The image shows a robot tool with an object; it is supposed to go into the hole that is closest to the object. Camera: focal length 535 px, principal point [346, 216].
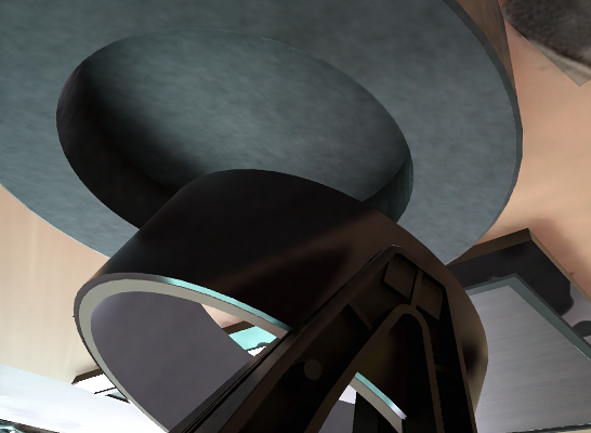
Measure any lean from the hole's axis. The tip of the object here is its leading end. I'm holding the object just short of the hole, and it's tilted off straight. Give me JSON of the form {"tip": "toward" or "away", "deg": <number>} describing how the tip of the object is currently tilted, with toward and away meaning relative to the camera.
{"tip": "away", "deg": 6}
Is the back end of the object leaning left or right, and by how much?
Left, 21°
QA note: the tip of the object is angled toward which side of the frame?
Right
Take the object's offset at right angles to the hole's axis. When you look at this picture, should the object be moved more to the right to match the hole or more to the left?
left
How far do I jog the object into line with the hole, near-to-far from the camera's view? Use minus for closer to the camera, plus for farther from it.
-12.6 mm
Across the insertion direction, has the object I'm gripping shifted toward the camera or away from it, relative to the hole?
It has shifted away from the camera.
